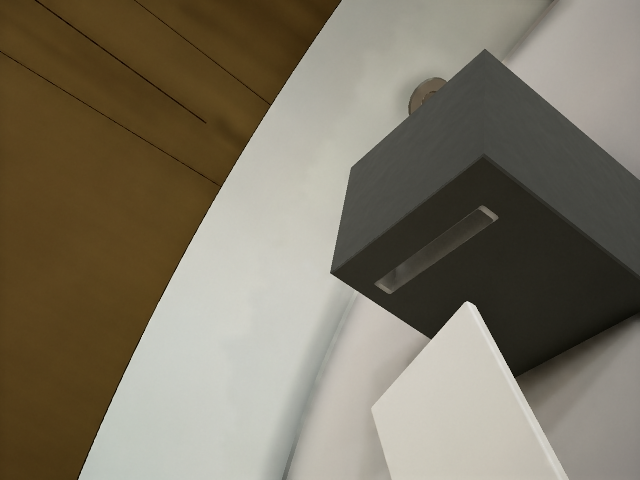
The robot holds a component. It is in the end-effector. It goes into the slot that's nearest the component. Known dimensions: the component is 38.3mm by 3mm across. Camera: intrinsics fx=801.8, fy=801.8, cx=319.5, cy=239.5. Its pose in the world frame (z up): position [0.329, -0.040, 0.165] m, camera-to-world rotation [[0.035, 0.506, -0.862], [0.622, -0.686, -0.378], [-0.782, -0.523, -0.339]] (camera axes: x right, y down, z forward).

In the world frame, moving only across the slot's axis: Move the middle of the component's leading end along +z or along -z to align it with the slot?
-z

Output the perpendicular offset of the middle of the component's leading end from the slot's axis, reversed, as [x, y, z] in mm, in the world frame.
[-0.4, -1.1, -2.5]

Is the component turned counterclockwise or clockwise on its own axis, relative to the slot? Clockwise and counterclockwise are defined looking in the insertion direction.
Counterclockwise

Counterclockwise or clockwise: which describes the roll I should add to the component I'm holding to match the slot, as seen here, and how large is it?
Clockwise, 1.8°.

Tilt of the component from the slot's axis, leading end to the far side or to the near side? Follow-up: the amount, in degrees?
Far side, 12.5 degrees

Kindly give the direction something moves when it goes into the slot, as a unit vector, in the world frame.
[-0.96, 0.30, 0.00]

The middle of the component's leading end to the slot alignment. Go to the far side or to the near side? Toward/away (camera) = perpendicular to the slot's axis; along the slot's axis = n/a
Far side

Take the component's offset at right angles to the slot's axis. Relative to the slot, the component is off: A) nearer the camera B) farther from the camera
A
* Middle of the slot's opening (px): [433, 252]
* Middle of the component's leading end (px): [420, 356]
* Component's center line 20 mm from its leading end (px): [443, 413]
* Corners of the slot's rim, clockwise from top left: [377, 281], [478, 208], [494, 220], [392, 291]
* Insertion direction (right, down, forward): [0.15, -0.69, 0.71]
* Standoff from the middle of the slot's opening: 39.4 mm
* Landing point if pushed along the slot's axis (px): [429, 245]
